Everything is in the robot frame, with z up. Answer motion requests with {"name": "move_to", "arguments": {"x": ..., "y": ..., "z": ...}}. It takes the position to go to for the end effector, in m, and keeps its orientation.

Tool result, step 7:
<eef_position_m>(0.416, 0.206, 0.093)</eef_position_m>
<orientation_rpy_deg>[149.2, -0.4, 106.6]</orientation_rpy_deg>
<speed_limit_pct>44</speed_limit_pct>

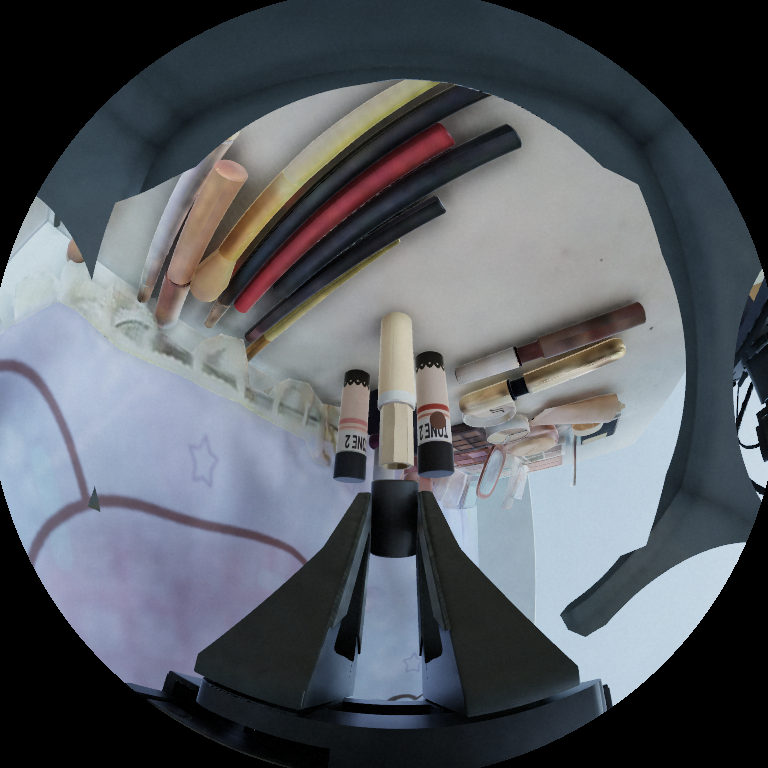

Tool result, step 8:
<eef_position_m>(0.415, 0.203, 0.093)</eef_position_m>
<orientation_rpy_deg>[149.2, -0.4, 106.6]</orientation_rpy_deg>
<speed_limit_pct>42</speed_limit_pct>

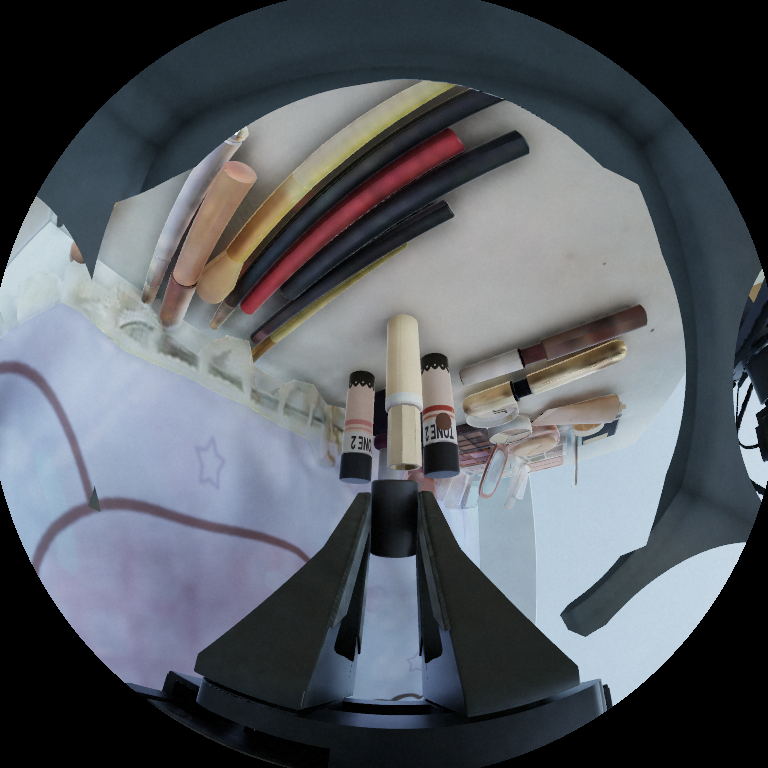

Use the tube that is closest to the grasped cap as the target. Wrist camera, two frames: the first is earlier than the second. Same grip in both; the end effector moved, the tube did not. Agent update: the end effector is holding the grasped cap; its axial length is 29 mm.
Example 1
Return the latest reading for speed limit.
42%
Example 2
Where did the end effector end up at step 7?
(0.416, 0.206, 0.093)
